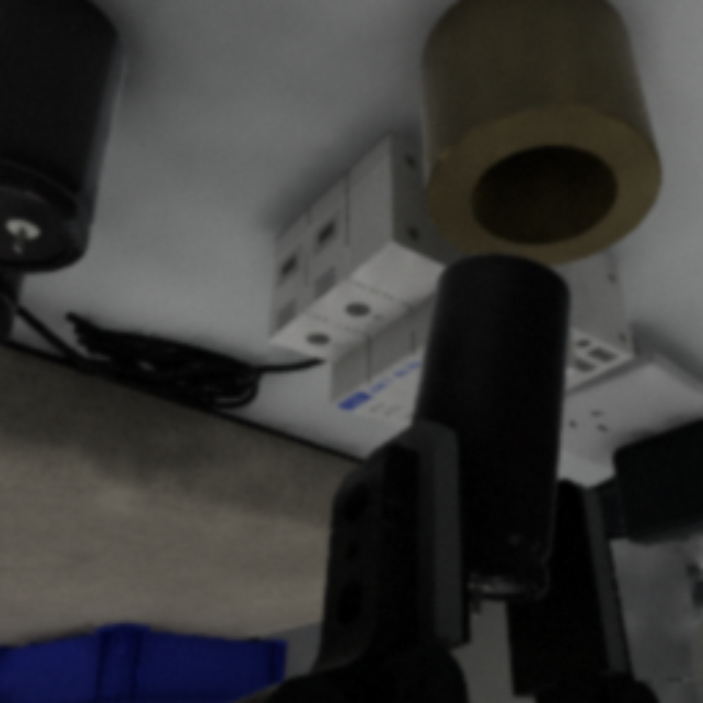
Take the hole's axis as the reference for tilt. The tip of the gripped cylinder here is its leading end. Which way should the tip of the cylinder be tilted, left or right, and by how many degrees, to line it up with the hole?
Left, 11 degrees
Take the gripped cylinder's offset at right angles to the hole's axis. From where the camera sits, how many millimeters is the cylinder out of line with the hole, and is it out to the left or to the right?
11.2 mm, to the left
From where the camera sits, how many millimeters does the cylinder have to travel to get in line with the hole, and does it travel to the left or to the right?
11.2 mm, to the right
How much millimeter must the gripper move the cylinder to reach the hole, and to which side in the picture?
11.2 mm to the right
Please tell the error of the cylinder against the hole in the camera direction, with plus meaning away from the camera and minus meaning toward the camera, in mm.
+4.1 mm
